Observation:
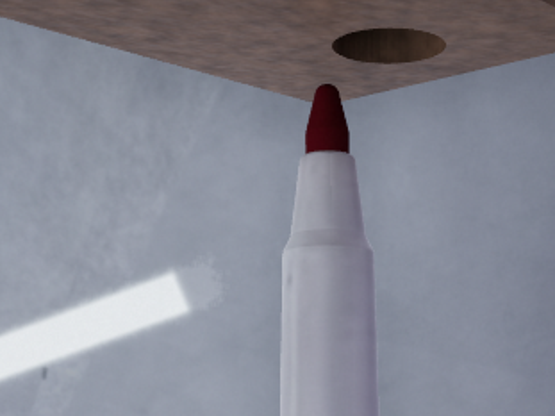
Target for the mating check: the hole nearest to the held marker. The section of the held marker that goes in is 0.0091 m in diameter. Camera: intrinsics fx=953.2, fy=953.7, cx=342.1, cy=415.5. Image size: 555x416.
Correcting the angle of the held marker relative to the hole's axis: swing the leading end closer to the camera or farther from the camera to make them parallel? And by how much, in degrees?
Closer, 4°
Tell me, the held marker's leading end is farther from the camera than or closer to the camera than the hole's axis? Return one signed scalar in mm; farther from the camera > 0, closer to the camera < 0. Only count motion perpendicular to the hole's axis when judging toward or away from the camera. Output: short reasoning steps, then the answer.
Leading end at [326, 85], hole at [388, 46]
Gap along the axis ≈ 2.8 mm
Pushed straight in, it lands at [327, 52]
Its miss has a component of 5.9 px farther from the camera
Scale that way ≈ 3.6 px/mm
Offset = 5.9 / 3.6 = 1.6 mm
Final answer: 1.6
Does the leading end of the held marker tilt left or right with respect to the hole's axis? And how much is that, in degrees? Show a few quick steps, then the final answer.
Leading end at [326, 85]
20 mm back along its center line: [329, 314]
If it were straight, that would be at [325, 315]
The difference has a component of 3.8 px right
At about 11.34 px/mm, that's 3.8 / 11.34 = 0.3 mm
Its tail end leans asin(0.3 / 20) = 1° that way, so its leading end points left
Final answer: Left, 1°
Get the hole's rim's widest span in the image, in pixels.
114 px
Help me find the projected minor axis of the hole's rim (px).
36 px
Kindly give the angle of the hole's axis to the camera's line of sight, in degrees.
73°
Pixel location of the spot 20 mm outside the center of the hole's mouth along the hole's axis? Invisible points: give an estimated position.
[386, 283]
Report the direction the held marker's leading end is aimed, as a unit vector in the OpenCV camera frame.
[-0.01, -1.00, -0.01]
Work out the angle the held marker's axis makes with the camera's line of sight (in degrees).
71°
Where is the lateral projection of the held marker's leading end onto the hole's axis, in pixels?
[388, 80]
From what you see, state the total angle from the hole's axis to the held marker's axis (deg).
4°
